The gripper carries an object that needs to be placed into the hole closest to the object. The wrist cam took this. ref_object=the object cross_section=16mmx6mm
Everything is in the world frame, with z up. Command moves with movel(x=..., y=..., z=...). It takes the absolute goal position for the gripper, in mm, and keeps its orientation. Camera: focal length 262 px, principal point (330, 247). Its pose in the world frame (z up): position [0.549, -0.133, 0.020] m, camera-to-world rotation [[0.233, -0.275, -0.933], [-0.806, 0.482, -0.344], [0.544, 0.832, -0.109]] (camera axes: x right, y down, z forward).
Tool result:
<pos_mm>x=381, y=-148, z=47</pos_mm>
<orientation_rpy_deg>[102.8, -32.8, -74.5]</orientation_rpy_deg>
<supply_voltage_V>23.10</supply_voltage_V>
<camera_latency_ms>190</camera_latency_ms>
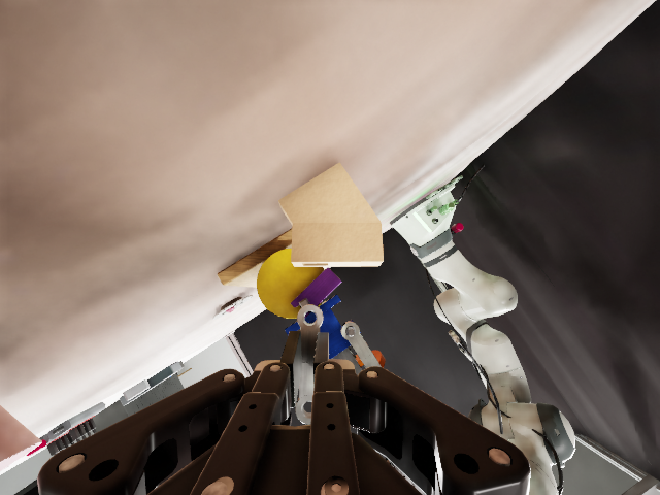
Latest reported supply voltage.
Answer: 23.10 V
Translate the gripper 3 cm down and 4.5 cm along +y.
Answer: movel(x=381, y=-103, z=17)
